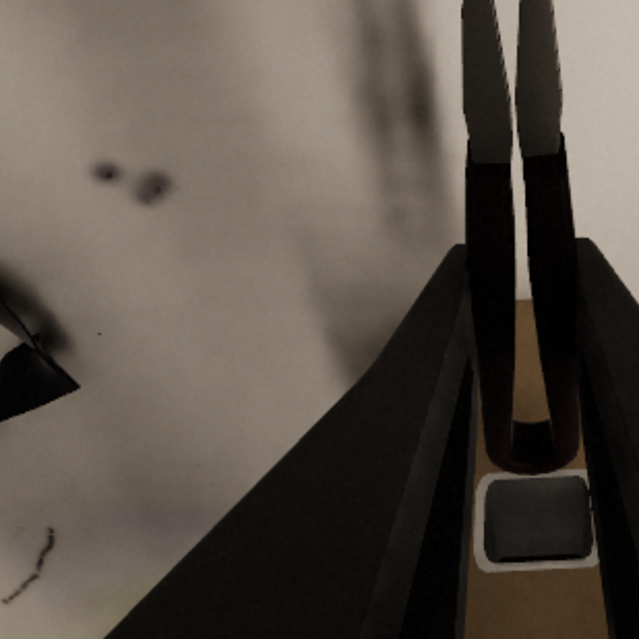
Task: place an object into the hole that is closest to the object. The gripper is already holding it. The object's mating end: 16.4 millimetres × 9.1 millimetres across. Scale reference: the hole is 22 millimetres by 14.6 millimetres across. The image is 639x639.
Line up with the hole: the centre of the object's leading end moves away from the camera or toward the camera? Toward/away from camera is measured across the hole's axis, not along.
away

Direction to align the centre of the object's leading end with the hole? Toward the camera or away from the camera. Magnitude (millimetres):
away, 1.9 mm

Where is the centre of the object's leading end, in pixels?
[533, 454]

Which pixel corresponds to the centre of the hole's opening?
[537, 517]

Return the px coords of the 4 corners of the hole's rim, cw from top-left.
[485, 480], [587, 475], [595, 558], [482, 564]

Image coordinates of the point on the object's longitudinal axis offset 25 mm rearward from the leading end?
[528, 374]

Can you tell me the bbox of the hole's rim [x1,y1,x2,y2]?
[482, 475, 595, 564]

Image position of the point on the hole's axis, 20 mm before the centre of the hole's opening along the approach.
[535, 465]

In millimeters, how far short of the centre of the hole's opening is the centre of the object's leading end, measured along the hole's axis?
27.7 mm

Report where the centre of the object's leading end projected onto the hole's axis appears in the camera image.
[534, 443]

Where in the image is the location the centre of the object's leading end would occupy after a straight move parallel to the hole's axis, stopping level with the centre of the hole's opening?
[537, 528]
